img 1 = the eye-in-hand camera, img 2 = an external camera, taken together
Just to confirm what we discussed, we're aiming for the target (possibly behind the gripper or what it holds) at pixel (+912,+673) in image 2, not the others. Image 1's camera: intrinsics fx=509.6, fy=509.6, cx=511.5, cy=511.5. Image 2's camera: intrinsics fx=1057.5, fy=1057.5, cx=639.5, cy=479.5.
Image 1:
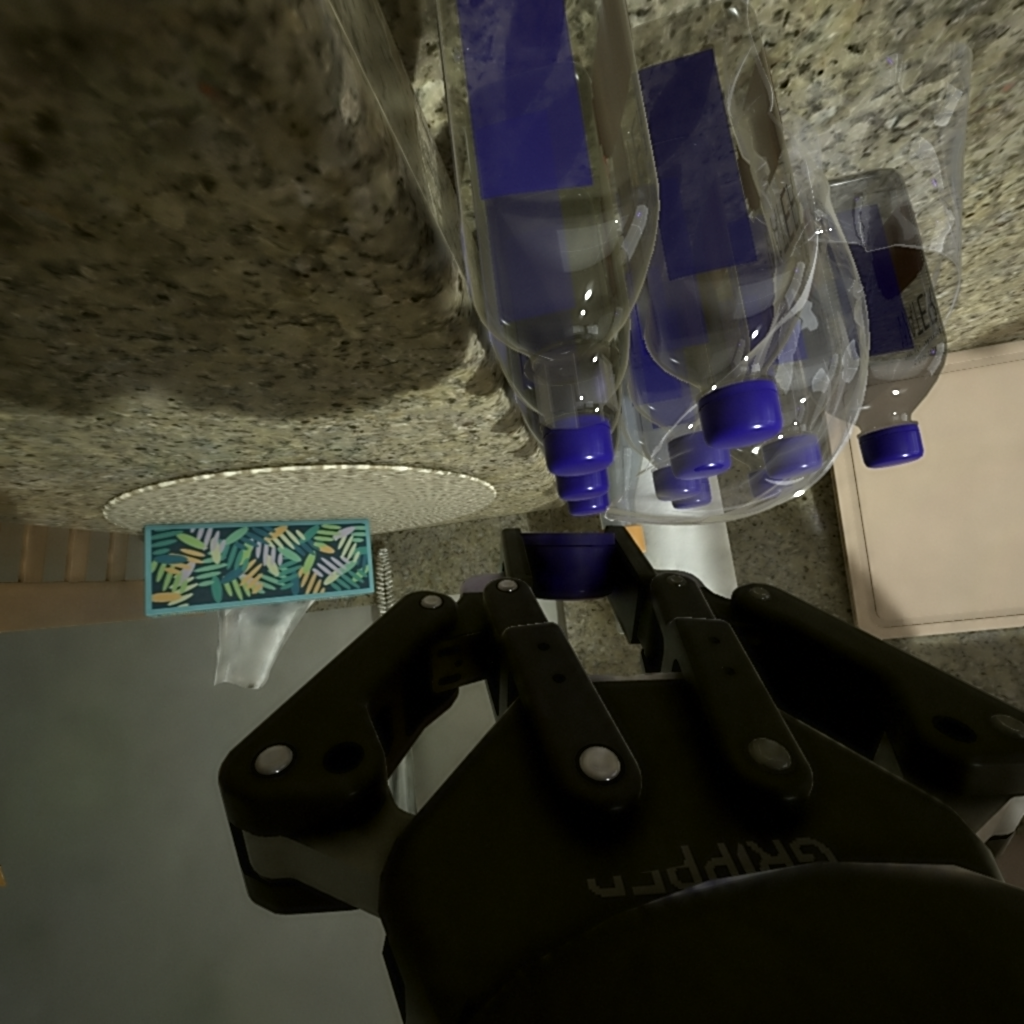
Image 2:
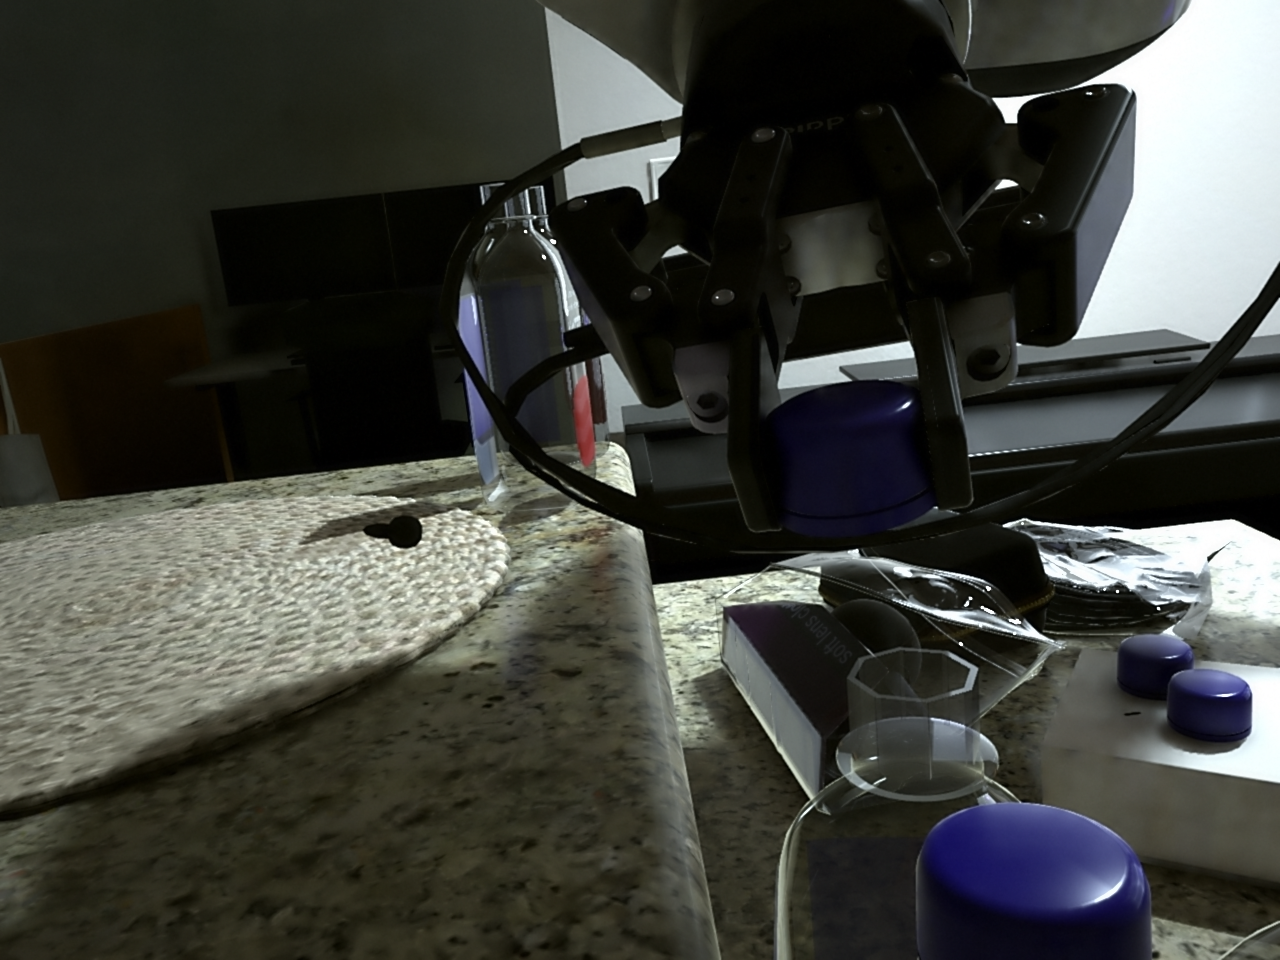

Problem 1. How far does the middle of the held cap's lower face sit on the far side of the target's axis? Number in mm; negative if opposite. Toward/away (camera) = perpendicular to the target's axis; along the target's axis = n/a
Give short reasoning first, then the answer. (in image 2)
Image 2: leading end at (858, 501), target at (912, 673)
Image 1: leading end at (566, 532), target at (578, 416)
Let g be the gap along the axis, d the offset away from image 2's camera, and s the offset to the right in image 2
s ≈ -8.6 mm
In image 2 it looks 31.7 mm out along the axis: 0.91 g + 0.42 d + 0.01 s = 31.7
In image 1 it looks 35.5 mm out along the axis: 0.95 g - 0.3 d + 0.07 s = 35.5
Solving: g = 36.8 mm, d = -4.0 mm
Answer: -4.0
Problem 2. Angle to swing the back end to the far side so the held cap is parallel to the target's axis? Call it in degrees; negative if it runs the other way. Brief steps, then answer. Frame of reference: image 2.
If it were straight, the held cap would be seen about 74° from end-on
It's seen about 67° from end-on
Its back end leans 74 - 67 = 7° to the near side, so its leading end points to the far side
Answer: 7
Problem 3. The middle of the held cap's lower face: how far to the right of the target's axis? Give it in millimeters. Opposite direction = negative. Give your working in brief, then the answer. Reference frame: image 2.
Leading end at (858, 501), target at (912, 673)
Gap along the axis ≈ 36.9 mm
Pushed straight on, it lands at (867, 681)
Its miss has a component of 44.9 px left
Scale that way ≈ 5.21 px/mm
Offset = 44.9 / 5.21 = 8.6 mm
Answer: -8.6
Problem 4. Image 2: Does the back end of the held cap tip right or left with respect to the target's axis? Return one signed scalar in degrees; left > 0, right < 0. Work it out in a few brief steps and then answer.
Leading end at (858, 501)
20 mm back along its center line: (840, 401)
If it were straight, that would be at (852, 396)
The difference has a component of 11.9 px left
At about 5.58 px/mm, that's 11.9 / 5.58 = 2.1 mm
Its back end leans asin(2.1 / 20) = 6° that way, so its leading end points right
Answer: 6
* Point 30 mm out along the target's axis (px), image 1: (592, 507)
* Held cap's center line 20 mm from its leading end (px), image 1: (566, 595)
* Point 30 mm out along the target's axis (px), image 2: (906, 528)
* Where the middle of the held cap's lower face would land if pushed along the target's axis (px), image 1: (551, 423)
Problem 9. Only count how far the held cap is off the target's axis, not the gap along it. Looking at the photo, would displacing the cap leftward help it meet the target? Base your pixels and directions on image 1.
No
